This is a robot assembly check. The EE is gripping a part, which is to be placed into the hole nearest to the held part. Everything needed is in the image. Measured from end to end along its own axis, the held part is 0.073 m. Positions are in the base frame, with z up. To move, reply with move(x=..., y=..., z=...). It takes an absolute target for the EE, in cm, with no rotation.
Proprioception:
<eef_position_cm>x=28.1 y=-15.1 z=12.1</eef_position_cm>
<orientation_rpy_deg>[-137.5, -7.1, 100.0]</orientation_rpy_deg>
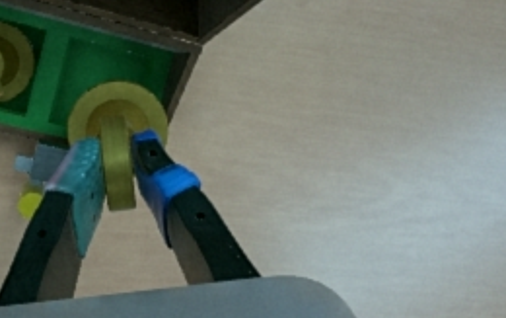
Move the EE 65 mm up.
move(x=28.1, y=-15.1, z=18.6)
